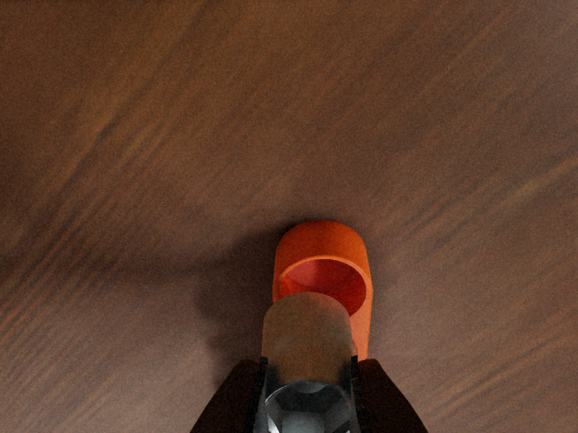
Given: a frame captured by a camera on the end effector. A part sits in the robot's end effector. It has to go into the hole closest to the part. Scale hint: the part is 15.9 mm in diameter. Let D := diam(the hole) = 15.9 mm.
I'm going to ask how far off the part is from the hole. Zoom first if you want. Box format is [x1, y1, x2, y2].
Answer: [150, 153, 430, 433]
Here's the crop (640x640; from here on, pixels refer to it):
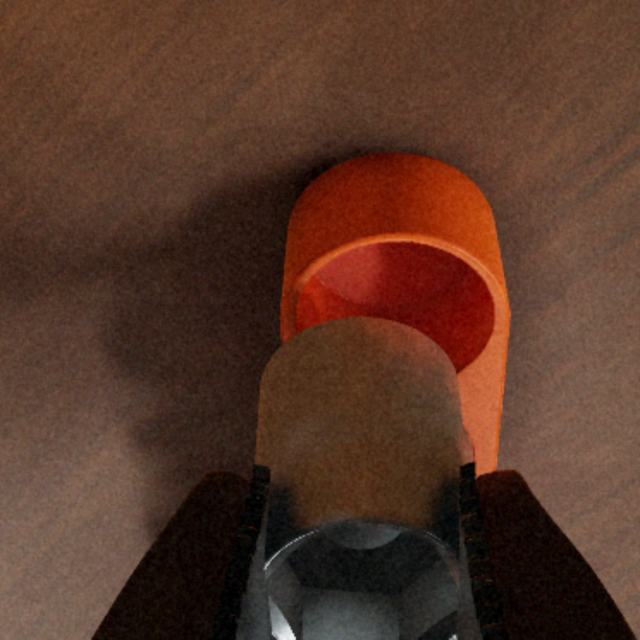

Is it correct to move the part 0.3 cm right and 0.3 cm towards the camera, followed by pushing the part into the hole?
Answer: Not yet. Tilt the part's rear end 3° away from the camera, pivoting on its leading end. Then make that move, and push it straight in.

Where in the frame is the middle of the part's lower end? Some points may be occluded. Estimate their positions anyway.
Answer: [359, 389]

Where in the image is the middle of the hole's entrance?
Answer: [394, 319]

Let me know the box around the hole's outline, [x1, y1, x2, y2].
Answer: [296, 244, 493, 389]

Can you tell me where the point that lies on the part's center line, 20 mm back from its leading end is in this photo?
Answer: [365, 591]

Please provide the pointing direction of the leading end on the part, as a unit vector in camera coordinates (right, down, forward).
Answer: [0.00, -0.54, 0.84]

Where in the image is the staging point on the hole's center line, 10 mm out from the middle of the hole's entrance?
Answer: [398, 408]

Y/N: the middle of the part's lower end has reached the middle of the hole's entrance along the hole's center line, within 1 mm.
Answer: No

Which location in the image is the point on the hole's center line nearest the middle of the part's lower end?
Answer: [396, 361]

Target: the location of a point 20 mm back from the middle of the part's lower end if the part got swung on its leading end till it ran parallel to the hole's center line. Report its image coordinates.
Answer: [362, 600]

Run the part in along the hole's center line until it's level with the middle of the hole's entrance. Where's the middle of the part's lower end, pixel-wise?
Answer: [358, 346]

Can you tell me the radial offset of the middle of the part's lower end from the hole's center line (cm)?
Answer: 0.4 cm

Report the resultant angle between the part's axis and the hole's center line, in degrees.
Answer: 3°
